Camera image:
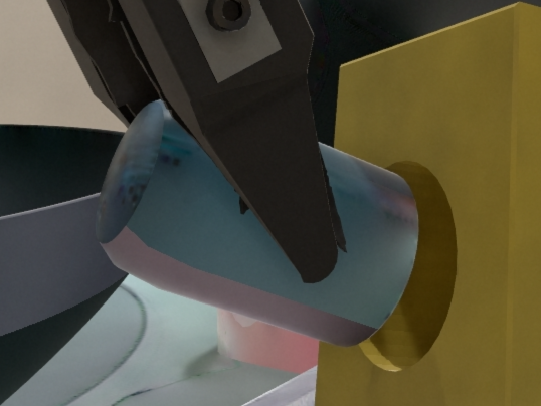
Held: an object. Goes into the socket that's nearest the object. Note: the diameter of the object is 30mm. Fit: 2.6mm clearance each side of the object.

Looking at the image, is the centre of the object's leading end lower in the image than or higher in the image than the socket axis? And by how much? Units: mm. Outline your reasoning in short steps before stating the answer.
Leading end at (366, 257), socket at (395, 262)
Gap along the axis ≈ 5.8 mm
Pushed straight in, it lands at (395, 261)
Its miss has a component of 1.4 px up in the image
Scale that way ≈ 5.97 px/mm
Offset = 1.4 / 5.97 = 0.2 mm
Final answer: 0.2 mm higher
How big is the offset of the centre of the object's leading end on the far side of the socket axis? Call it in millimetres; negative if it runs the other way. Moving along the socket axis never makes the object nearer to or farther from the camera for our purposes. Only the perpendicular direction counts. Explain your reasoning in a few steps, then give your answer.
Leading end at (366, 257), socket at (395, 262)
Gap along the axis ≈ 5.8 mm
Pushed straight in, it lands at (395, 261)
Its miss has a component of 0.5 px away from the camera
Scale that way ≈ 3.16 px/mm
Offset = 0.5 / 3.16 = 0.2 mm
Final answer: 0.2
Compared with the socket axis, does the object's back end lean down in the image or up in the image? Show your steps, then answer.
Leading end at (366, 257)
30 mm back along its center line: (211, 201)
If it were straight, that would be at (202, 238)
The difference has a component of 37.9 px up in the image
At about 6.51 px/mm, that's 37.9 / 6.51 = 5.8 mm
Its back end leans asin(5.8 / 30) = 11° that way, so its leading end points down in the image
Final answer: up
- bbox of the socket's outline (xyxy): [344, 160, 456, 370]
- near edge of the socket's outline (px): (456, 269)
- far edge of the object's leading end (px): (323, 252)
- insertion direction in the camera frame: [0.88, 0.20, 0.44]
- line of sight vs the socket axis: 57°
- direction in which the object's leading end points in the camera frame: [0.83, 0.39, 0.39]
